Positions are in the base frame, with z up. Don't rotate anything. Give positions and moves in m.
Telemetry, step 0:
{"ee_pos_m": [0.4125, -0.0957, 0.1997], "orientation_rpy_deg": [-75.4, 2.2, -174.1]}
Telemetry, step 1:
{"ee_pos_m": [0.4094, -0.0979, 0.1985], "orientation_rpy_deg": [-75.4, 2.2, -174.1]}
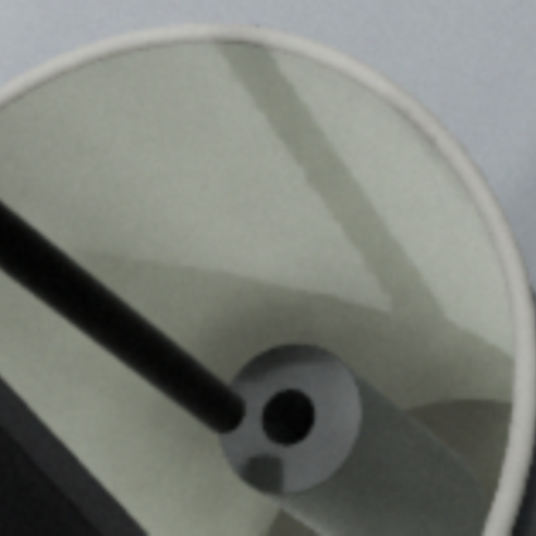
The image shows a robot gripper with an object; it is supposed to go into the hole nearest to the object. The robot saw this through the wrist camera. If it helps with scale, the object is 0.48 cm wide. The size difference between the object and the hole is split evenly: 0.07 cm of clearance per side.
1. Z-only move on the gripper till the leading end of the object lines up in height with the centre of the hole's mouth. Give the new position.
[0.4094, -0.0979, 0.1876]
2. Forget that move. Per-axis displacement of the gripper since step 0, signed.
[-0.0031, -0.0022, -0.0012]
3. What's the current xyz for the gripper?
[0.4094, -0.0979, 0.1985]
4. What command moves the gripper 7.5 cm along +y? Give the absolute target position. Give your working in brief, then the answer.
Now at [0.4094, -0.0979, 0.1985]
Move by [0.0000, 0.0750, 0.0000]
x: 0.4094 + 0.0000 = 0.4094
y: -0.0979 + 0.0750 = -0.0229
z: 0.1985 + 0.0000 = 0.1985
So: [0.4094, -0.0229, 0.1985]
